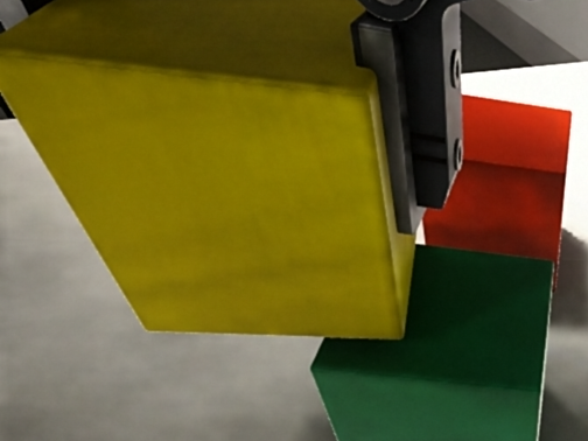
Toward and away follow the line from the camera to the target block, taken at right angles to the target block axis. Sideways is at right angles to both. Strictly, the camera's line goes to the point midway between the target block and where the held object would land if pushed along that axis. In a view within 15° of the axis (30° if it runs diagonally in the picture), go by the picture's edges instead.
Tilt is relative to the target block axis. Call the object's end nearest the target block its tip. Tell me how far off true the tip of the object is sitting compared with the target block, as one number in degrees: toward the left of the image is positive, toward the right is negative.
1.6°
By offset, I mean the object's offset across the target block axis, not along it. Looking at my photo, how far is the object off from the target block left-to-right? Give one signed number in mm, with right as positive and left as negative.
-30 mm
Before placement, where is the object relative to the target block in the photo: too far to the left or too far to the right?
It's too far to the left.
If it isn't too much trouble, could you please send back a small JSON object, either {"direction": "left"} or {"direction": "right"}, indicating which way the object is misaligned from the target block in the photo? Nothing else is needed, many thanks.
{"direction": "left"}
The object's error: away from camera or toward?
Away from the camera.
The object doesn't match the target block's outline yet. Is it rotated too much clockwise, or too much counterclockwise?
It's rotated too much counterclockwise.
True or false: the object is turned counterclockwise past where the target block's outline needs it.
True
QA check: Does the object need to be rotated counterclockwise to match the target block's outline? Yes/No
No
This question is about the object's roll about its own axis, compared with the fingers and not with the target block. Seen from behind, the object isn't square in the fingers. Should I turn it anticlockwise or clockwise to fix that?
clockwise
